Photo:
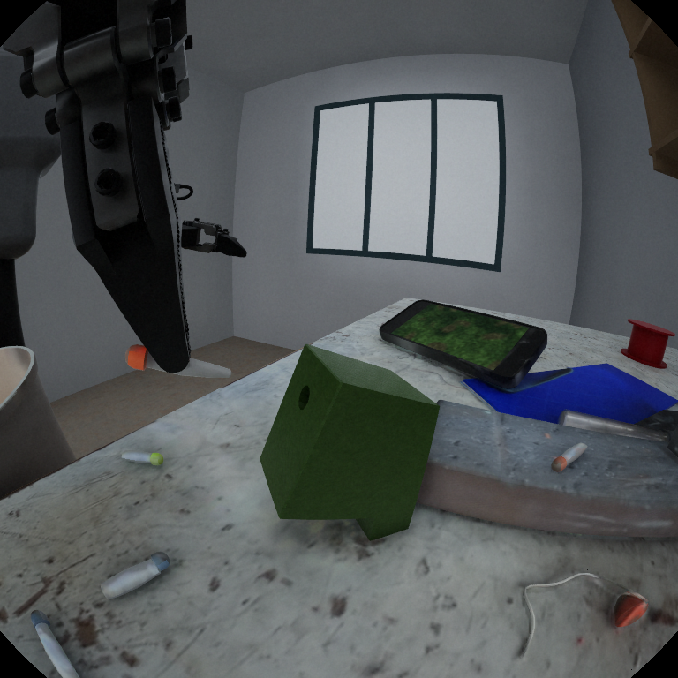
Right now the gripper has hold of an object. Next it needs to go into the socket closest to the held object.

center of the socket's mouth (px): (304, 397)
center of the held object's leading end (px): (230, 373)
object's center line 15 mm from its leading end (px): (173, 364)
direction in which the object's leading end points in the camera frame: [0.87, 0.18, 0.47]
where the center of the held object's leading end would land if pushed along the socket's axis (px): (300, 391)
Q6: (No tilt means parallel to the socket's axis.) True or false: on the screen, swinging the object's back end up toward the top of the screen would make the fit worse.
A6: False
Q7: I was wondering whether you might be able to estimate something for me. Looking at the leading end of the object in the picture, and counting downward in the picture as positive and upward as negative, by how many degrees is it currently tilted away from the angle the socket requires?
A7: -6°
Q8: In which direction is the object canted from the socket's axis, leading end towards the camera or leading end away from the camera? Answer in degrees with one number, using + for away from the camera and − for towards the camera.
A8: -1
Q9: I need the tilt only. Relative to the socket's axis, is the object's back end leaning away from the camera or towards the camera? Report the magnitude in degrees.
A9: 1° away
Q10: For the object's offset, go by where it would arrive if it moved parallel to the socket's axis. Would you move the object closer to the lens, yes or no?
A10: Yes
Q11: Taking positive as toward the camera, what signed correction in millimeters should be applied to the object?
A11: +2.9 mm
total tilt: 6°
